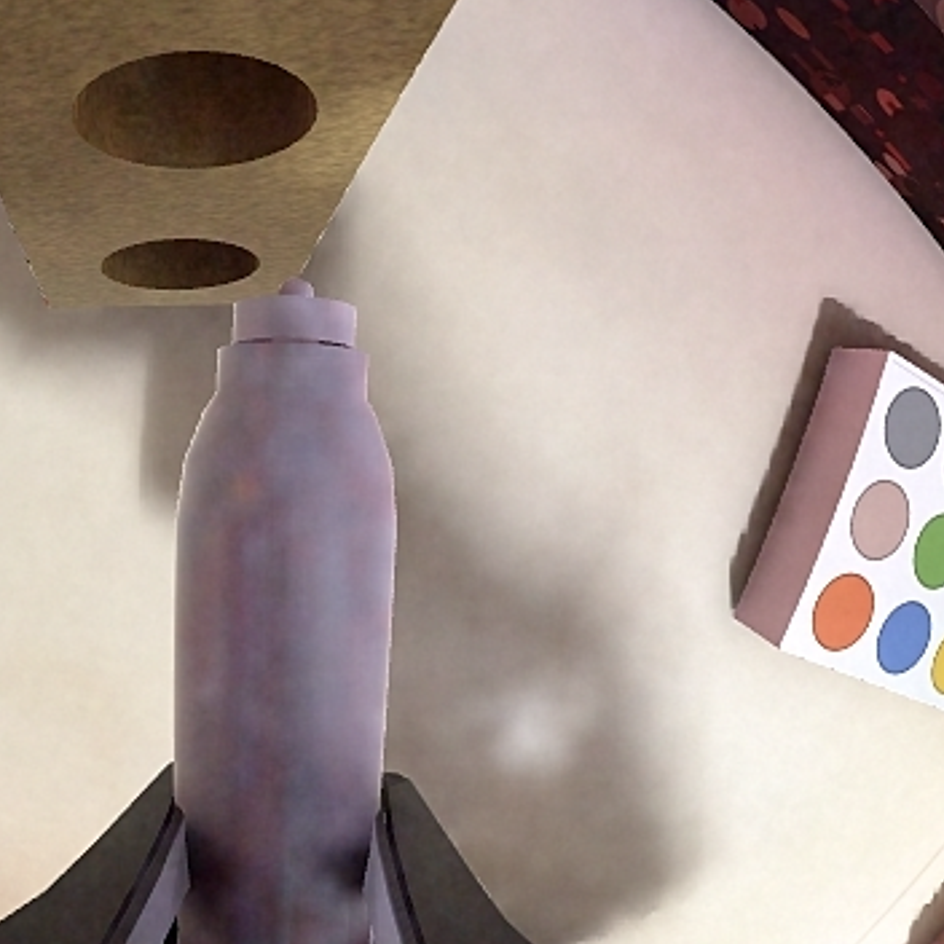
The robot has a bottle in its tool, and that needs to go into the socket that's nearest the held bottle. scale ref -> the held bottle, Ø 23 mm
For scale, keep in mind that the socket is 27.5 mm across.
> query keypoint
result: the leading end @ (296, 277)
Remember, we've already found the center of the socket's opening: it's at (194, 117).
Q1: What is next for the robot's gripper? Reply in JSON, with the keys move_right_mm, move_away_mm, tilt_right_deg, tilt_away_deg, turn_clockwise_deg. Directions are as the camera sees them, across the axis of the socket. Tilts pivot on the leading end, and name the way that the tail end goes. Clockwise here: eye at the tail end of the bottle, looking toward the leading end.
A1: {"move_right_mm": -10.6, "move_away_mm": 0.1, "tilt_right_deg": 4, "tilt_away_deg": -6, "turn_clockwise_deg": 0}
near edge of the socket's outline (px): (186, 51)
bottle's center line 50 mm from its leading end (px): (278, 743)
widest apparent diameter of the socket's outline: 247 px
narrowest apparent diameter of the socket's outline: 117 px
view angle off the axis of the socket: 61°
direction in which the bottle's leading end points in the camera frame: [0.04, -1.00, -0.09]
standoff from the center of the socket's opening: 19.8 mm
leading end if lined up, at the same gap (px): (195, 281)
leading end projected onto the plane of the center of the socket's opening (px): (289, 113)
